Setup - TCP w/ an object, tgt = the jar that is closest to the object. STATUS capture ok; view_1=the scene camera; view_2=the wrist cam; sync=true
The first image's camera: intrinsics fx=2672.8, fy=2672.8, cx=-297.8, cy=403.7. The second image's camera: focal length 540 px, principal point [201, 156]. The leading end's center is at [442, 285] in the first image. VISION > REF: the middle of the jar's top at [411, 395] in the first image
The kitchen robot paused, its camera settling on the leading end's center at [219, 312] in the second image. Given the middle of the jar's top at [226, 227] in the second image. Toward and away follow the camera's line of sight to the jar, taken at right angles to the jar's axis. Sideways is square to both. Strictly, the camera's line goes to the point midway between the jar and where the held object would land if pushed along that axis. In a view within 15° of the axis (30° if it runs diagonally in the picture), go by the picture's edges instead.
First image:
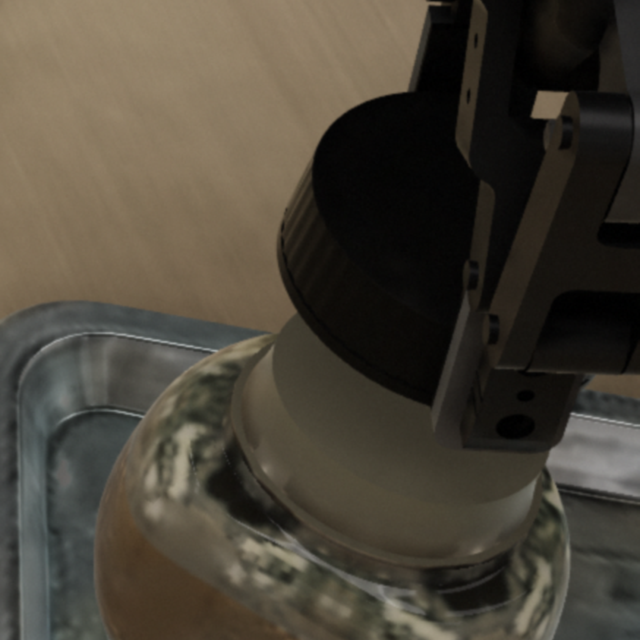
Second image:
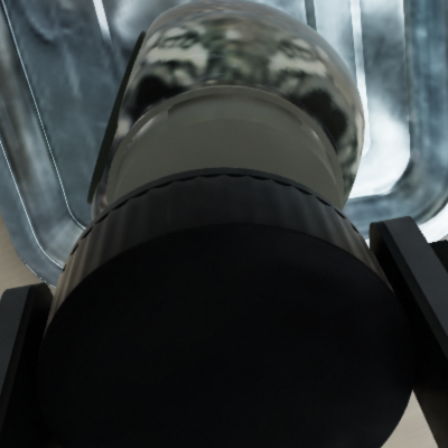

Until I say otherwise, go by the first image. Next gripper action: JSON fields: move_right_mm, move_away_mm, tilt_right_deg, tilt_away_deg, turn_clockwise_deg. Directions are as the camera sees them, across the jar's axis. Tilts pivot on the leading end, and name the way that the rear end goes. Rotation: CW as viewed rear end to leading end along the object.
{"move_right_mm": 4.5, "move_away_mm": -1.0, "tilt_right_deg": -1, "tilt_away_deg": 3, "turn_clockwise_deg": 0}
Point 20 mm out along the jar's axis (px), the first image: [451, 322]
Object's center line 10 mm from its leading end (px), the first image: [462, 248]
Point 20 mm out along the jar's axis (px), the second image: [228, 277]
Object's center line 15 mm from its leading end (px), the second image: [224, 369]
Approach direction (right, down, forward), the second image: [0.02, -0.39, 0.92]
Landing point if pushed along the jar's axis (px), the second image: [218, 242]
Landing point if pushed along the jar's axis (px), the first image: [391, 381]

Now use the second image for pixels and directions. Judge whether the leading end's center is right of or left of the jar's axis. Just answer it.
Left

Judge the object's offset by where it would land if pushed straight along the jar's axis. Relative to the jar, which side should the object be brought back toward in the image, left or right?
Right

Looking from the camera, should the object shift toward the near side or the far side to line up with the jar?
Near side

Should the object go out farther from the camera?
No
